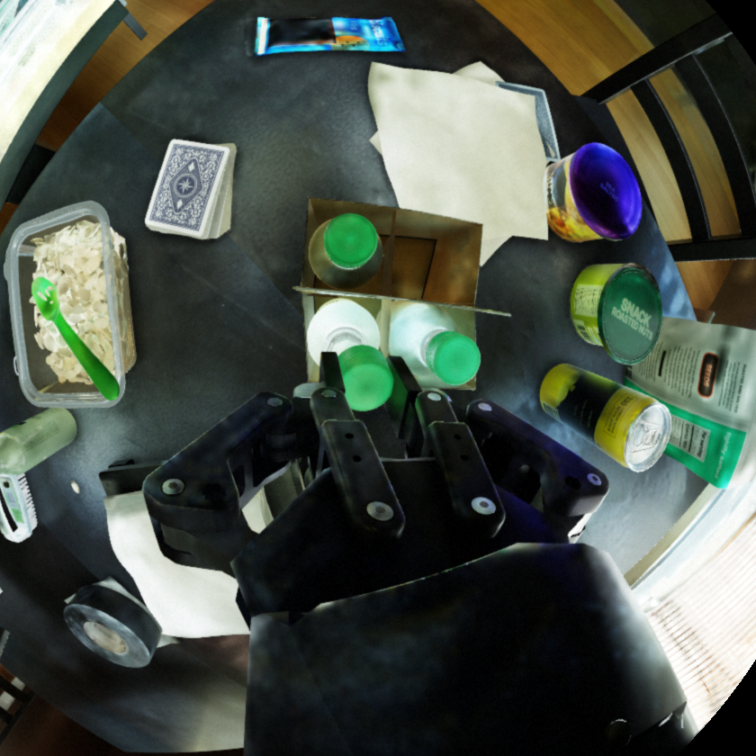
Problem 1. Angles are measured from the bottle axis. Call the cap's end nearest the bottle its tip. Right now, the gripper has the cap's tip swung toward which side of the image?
Left
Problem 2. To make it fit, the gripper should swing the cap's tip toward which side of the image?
Right
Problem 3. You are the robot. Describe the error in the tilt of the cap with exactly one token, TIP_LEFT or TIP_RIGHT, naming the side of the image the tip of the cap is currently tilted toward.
TIP_LEFT
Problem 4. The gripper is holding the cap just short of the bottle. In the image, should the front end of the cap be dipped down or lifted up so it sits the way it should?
down
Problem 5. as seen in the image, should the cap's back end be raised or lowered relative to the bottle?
it should be raised.
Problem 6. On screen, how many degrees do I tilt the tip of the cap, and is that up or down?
15°, down
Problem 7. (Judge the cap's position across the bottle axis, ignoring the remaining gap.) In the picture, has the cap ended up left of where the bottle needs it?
No
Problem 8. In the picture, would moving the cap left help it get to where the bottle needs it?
Yes
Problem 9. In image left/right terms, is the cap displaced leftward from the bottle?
No
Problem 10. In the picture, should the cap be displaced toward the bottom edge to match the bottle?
No
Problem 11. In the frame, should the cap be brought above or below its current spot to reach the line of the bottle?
Above
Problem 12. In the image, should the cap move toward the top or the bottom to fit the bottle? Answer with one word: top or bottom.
top
